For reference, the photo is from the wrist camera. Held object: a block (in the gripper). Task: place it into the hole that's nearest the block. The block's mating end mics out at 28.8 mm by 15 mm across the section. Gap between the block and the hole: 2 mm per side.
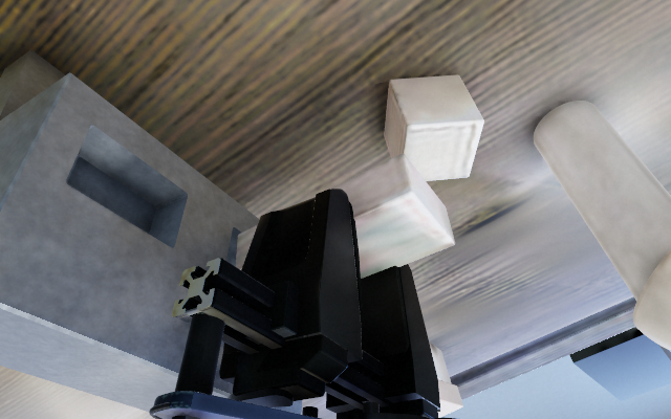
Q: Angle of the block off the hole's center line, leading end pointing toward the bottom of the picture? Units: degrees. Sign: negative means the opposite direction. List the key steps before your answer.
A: Leading end at (265, 273)
50 mm back along its center line: (401, 213)
If it were straight, that would be at (403, 231)
The difference has a component of 18.2 px toward the top of the picture
At about 3.52 px/mm, that's 18.2 / 3.52 = 5.2 mm
Its back end leans asin(5.2 / 50) = 6° that way, so its leading end points toward the bottom of the picture
Answer: 6
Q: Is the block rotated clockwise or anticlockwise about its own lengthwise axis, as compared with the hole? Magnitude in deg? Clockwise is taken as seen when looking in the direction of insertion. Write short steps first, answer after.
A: Across its leading end, its midline runs from (264, 293) to (265, 254)
Matched to the hole, that would run from (264, 293) to (265, 254)
So it's rolled about 0°
Answer: 0°
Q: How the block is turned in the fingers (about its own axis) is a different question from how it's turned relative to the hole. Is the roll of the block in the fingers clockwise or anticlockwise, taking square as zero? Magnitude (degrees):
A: 1° anticlockwise
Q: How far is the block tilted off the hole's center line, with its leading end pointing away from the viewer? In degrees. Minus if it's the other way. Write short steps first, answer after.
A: If it were straight, the block would be seen about 53° from end-on
It's seen about 58° from end-on
Its back end leans 58 - 53 = 5° away from the viewer, so its leading end points toward the viewer
Answer: -5
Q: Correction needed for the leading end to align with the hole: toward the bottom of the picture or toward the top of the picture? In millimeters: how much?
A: 0.1 mm down
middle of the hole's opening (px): (262, 274)
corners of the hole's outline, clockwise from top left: (233, 226), (294, 270), (289, 319), (223, 279)
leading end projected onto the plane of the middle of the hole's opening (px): (262, 274)
